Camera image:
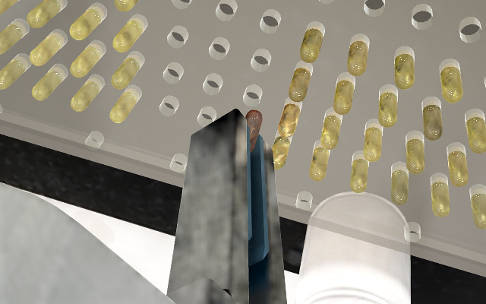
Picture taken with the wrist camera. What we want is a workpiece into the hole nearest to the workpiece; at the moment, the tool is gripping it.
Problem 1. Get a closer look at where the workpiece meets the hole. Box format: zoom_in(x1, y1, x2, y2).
zoom_in(200, 60, 300, 160)
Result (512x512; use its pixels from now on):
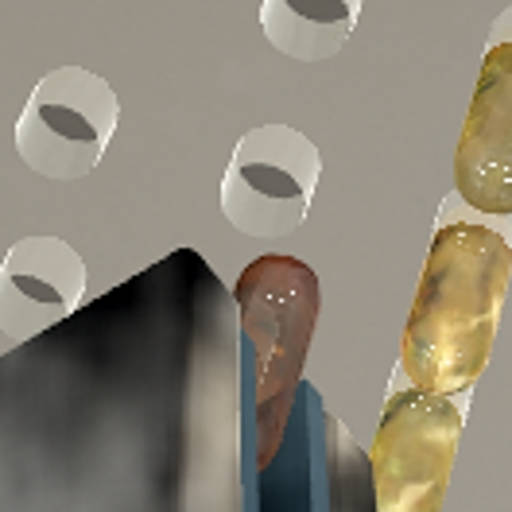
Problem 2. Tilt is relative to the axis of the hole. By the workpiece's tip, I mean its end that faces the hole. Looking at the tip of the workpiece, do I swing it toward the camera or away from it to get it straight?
Away
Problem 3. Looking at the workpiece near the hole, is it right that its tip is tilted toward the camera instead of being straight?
Yes
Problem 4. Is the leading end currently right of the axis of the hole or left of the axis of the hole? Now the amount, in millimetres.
3.2 mm right
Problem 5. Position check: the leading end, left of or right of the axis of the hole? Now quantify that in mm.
3.2 mm right
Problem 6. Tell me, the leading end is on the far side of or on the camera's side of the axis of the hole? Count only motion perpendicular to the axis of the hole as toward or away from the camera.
camera's side
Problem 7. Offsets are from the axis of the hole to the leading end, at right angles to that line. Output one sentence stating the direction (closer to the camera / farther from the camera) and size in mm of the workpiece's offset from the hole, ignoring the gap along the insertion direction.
The workpiece is 3.1 mm closer to the camera.
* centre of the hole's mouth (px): [262, 201]
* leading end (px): [286, 267]
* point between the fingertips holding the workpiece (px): [166, 429]
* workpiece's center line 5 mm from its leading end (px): [271, 317]
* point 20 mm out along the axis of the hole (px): [200, 360]
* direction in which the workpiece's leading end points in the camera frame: [0.22, -0.72, 0.66]
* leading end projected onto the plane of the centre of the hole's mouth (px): [317, 183]
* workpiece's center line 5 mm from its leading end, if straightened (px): [271, 308]
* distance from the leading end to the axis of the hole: 4.4 mm
